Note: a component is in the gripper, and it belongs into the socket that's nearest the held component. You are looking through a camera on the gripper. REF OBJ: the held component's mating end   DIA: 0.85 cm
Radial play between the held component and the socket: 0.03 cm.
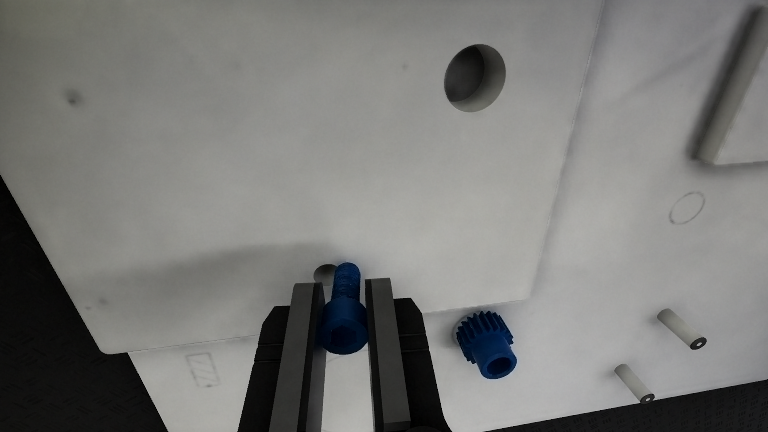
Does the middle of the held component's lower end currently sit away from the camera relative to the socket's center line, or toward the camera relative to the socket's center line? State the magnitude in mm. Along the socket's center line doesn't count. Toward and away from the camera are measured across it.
Toward, 1.3 mm
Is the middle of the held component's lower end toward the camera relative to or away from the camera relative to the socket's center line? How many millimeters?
Toward, 1.3 mm
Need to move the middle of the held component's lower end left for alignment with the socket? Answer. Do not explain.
Yes
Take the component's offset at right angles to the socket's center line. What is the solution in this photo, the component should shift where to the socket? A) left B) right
A
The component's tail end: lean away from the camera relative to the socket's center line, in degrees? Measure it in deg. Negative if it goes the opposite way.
-2
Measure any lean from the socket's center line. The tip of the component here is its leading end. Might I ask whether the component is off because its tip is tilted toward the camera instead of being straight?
No
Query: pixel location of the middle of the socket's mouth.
(327, 275)
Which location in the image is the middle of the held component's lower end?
(347, 273)
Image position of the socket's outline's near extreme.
(326, 264)
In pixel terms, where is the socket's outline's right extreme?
(341, 274)
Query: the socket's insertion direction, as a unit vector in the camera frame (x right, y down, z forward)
[-0.17, -0.48, 0.86]
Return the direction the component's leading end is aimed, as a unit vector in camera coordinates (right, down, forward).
[-0.05, -0.45, 0.89]
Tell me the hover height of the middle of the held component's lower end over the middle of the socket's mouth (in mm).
1.4 mm
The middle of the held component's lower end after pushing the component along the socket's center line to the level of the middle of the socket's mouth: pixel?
(347, 270)
